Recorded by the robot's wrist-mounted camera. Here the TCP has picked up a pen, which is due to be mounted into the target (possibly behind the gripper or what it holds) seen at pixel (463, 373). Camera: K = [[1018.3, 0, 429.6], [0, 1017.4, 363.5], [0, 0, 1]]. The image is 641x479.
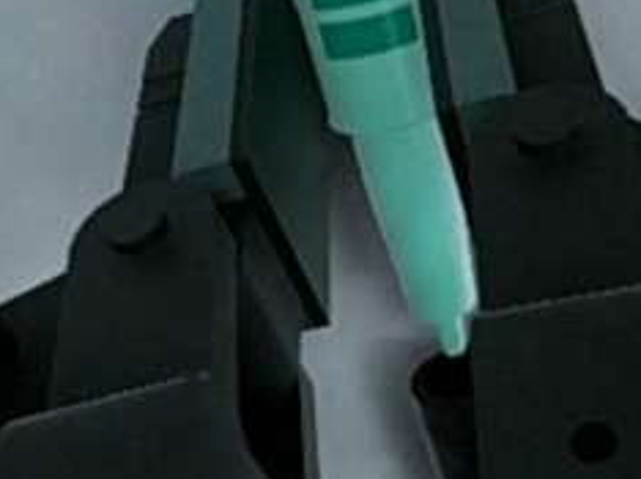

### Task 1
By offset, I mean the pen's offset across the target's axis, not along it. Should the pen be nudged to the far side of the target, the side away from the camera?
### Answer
Yes
